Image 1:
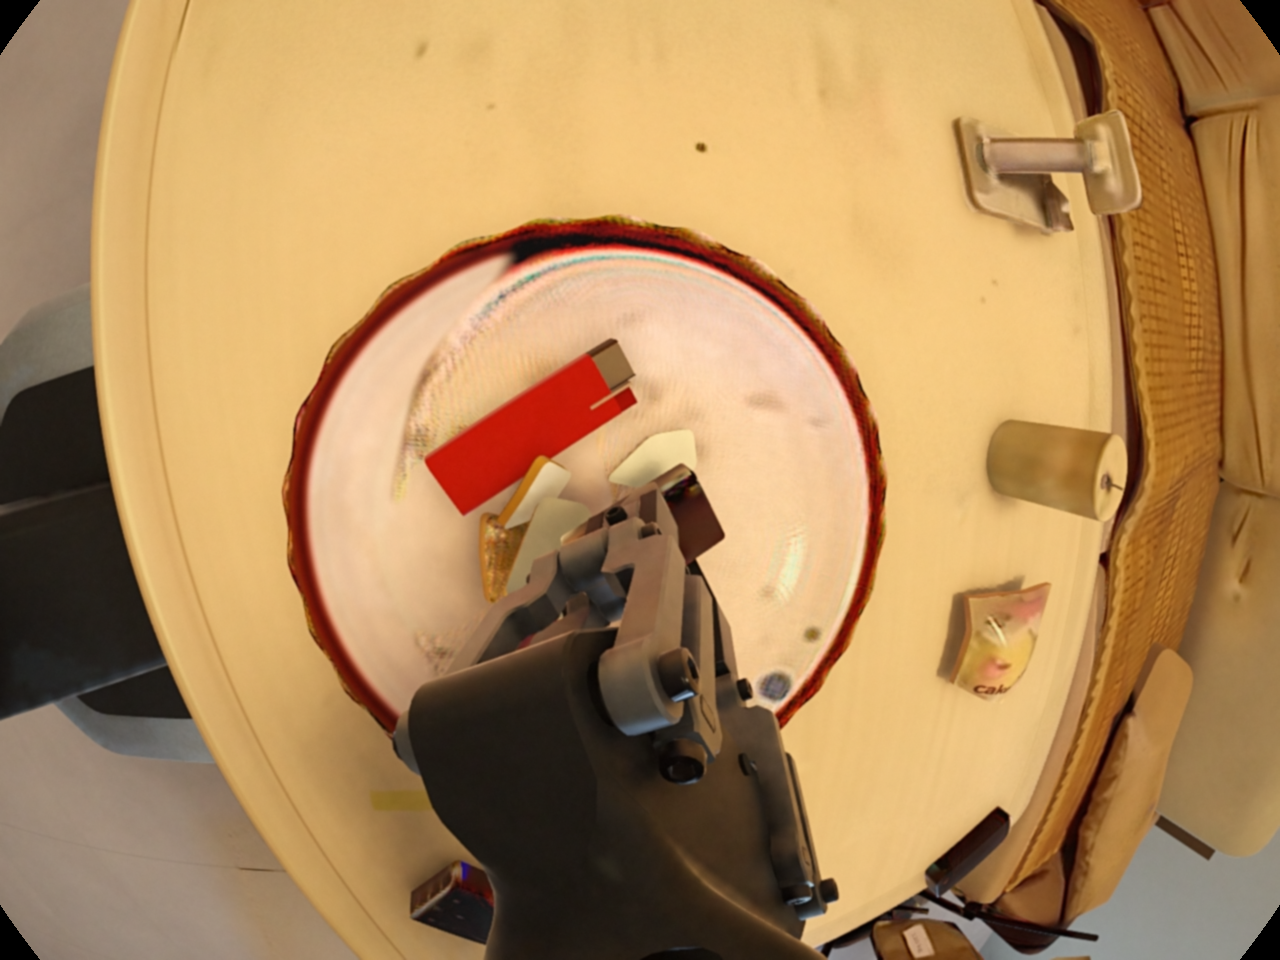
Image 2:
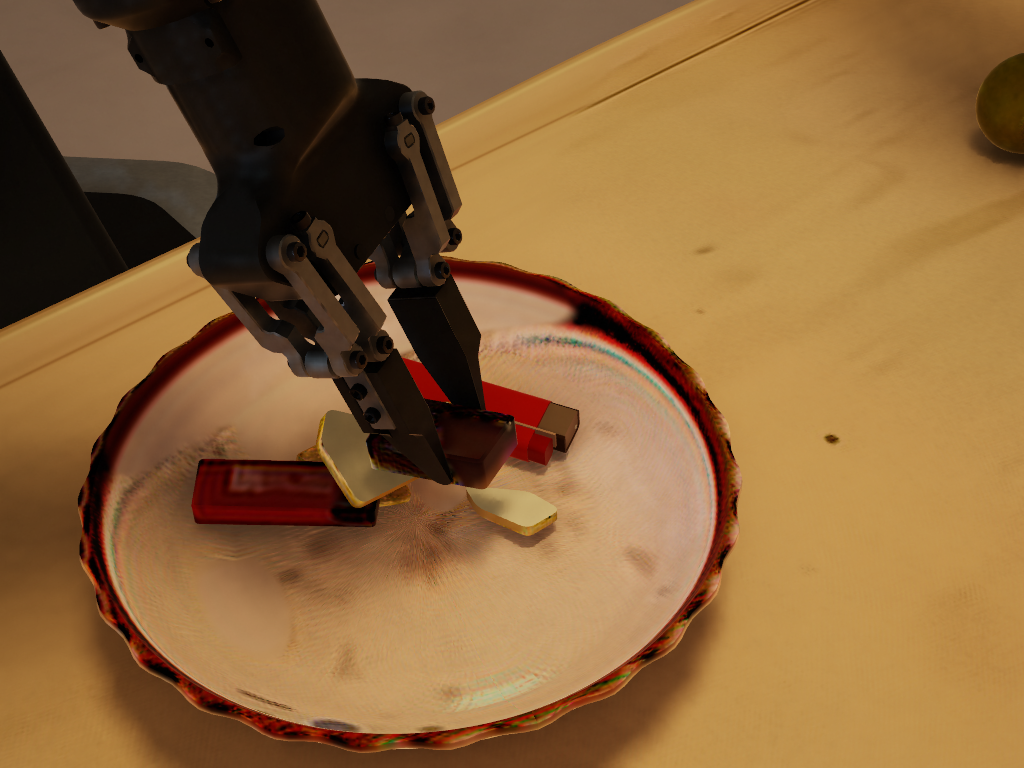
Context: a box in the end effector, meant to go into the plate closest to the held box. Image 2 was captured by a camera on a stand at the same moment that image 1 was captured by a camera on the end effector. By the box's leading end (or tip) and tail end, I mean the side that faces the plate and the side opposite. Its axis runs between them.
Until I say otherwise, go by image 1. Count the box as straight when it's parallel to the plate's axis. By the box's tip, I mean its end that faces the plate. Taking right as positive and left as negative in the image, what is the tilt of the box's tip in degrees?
6°

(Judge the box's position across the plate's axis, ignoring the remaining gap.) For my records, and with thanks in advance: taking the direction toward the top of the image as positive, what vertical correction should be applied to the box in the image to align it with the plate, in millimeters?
-8.5 mm

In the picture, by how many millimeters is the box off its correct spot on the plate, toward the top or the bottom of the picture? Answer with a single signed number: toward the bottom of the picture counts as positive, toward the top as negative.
-8.5 mm

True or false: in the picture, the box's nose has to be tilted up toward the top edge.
False

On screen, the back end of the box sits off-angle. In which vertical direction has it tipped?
Down

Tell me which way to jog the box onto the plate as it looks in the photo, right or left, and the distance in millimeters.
Left, 5.6 millimeters
